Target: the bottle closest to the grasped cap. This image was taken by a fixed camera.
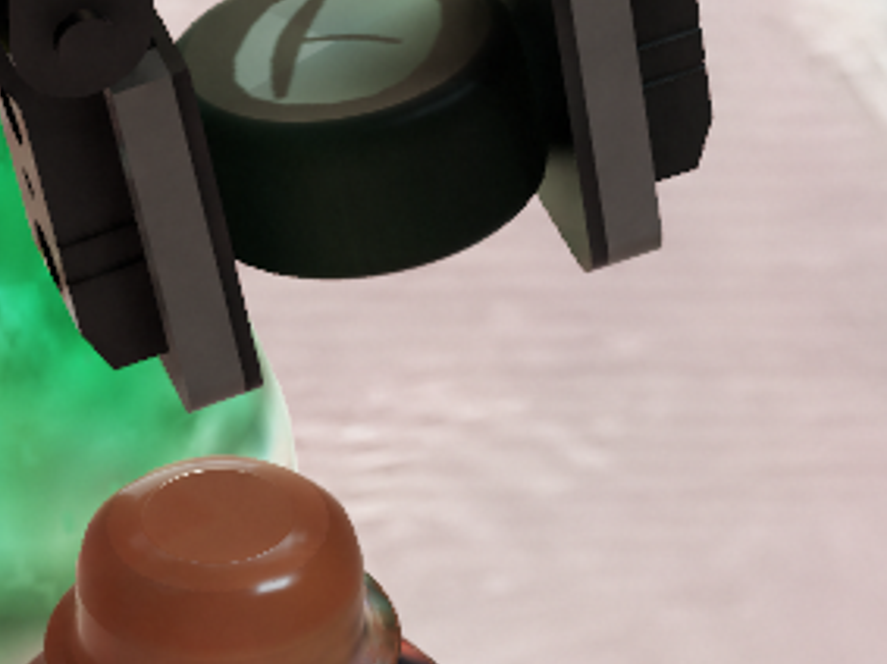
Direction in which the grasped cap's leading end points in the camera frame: [0.17, 0.78, 0.60]
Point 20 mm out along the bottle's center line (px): (209, 336)
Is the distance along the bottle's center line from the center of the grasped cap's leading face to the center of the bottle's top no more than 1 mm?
No
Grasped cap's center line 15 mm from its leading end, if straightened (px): (370, 47)
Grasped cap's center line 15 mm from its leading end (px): (340, 46)
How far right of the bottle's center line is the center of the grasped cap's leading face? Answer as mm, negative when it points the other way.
+15
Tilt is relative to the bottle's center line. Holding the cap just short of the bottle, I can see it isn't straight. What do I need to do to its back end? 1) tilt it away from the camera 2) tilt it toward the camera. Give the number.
2
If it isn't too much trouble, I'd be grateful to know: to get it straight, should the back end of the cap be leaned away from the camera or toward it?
Toward
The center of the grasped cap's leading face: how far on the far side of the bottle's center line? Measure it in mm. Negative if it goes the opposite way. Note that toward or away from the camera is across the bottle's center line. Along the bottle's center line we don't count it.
-3
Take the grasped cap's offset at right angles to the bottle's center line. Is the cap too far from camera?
No
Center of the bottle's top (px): (217, 515)
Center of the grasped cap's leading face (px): (373, 193)
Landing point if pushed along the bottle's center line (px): (380, 528)
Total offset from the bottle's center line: 15 mm
